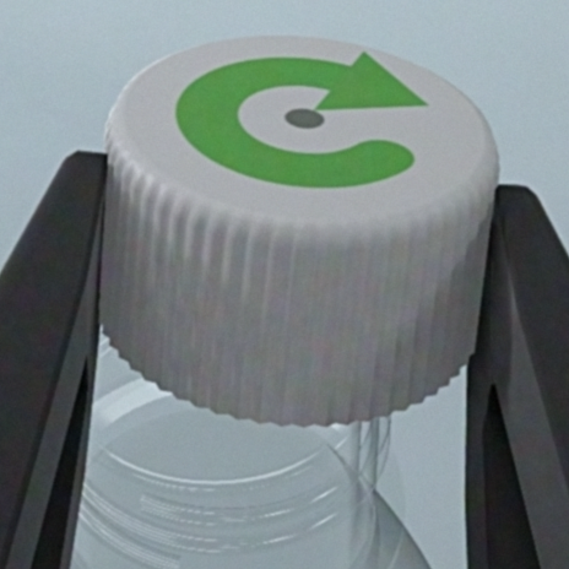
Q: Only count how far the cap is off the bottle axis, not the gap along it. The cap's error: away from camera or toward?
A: Away from the camera.

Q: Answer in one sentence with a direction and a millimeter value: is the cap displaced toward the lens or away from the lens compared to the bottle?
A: It is displaced 1.6 mm away from the lens.

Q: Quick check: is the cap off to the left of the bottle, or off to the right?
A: It's off to the right.

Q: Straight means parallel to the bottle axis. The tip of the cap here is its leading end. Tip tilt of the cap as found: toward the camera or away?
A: As found, the tip is tilted 9° toward the camera.

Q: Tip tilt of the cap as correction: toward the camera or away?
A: As correction, the tip should be tilted 9° away from the camera.

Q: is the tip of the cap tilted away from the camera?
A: no

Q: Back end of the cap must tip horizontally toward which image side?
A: Left
